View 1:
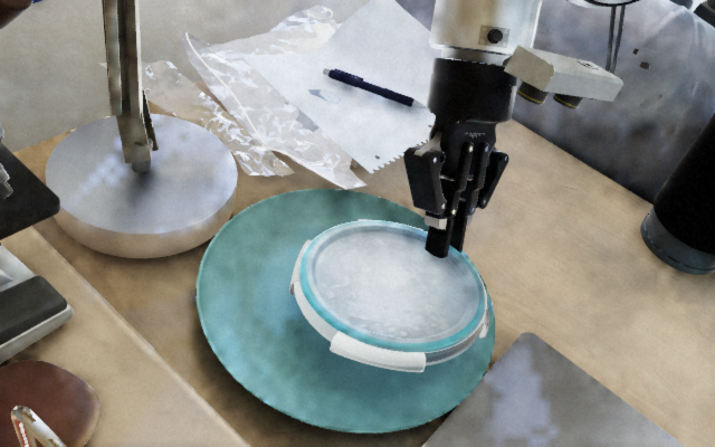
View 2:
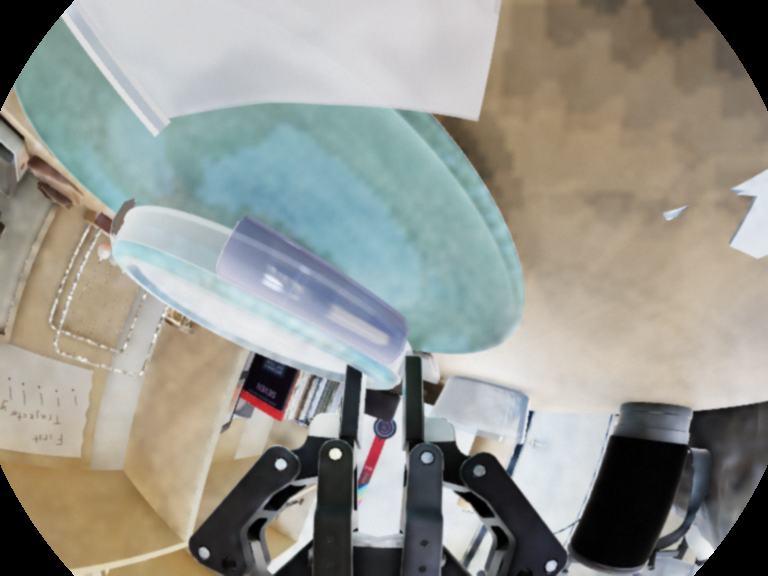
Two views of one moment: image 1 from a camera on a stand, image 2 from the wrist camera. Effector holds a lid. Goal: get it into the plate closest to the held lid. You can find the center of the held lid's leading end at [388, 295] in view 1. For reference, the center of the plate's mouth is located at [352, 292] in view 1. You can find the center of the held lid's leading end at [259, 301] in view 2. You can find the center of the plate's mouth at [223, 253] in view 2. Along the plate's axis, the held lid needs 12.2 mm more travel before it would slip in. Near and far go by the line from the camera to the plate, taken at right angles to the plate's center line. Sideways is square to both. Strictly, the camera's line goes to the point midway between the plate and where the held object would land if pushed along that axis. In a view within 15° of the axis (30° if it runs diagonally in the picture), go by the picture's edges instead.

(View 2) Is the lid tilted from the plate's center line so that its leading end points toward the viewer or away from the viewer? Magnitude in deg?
8° away
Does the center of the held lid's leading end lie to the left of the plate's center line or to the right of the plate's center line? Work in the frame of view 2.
right
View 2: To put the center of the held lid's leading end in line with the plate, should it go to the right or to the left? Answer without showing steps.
left
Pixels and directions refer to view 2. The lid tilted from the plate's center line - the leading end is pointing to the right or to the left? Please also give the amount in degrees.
1° right
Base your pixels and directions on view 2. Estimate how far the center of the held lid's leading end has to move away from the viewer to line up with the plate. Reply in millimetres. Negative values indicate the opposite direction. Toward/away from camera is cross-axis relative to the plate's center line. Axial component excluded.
-10
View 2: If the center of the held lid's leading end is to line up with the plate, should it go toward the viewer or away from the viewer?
toward
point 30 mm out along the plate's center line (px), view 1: [359, 270]
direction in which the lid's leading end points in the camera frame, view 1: [-0.17, 0.79, 0.59]
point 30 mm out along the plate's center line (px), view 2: [197, 307]
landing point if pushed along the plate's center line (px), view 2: [269, 280]
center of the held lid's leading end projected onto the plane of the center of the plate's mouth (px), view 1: [384, 303]
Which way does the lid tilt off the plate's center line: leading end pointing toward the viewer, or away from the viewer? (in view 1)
toward
